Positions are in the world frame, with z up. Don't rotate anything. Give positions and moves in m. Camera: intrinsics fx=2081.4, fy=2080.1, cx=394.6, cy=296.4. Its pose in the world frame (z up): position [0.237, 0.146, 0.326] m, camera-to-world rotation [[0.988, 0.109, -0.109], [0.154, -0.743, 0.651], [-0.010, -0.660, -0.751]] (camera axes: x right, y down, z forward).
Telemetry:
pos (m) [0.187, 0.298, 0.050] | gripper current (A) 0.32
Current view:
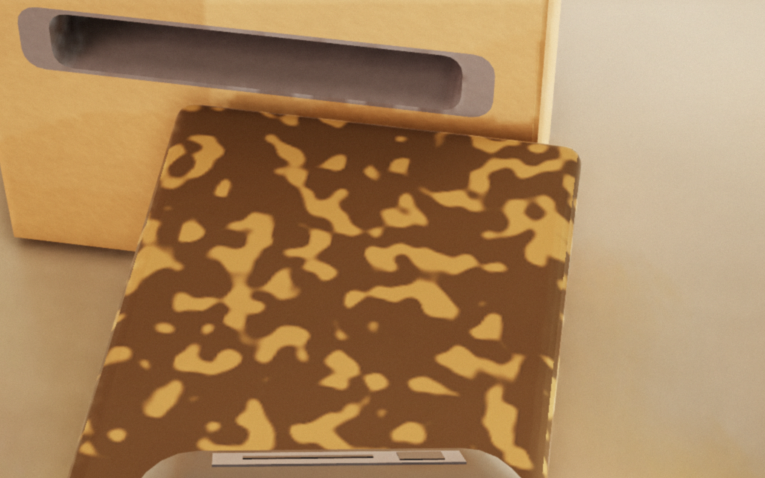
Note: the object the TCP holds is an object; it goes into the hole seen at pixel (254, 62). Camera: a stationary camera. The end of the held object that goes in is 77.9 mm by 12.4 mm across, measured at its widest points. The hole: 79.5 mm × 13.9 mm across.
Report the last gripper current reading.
0.32 A
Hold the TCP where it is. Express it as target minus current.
[0.000, 0.000, 0.000]
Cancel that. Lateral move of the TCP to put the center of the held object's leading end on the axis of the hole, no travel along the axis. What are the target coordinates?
[0.162, 0.298, 0.063]
